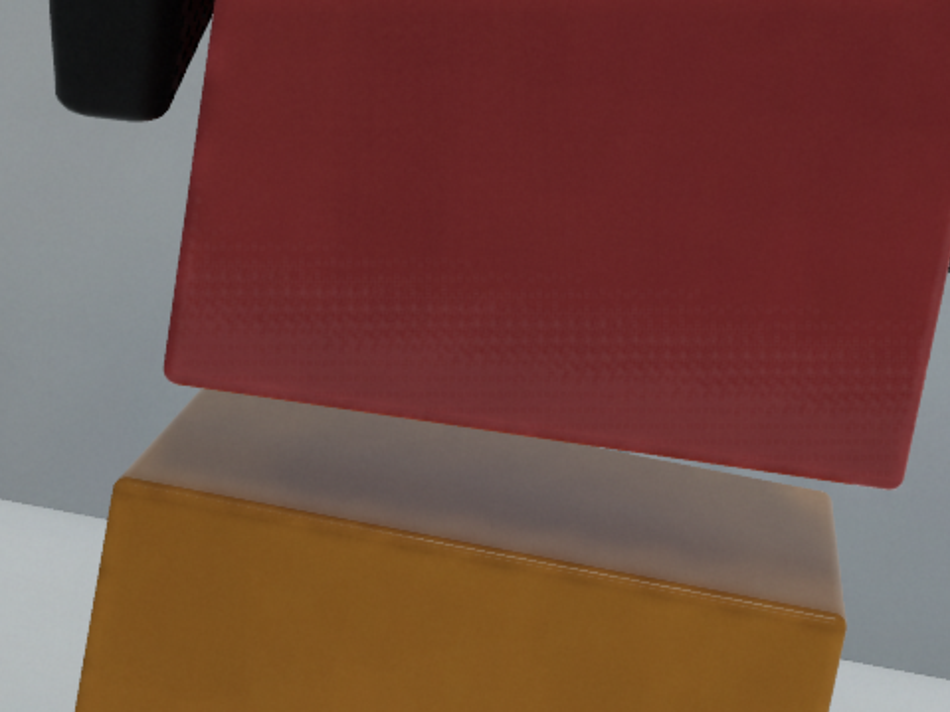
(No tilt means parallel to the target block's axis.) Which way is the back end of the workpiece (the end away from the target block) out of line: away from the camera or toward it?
Toward it

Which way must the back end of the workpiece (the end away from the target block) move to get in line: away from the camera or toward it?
Away from the camera
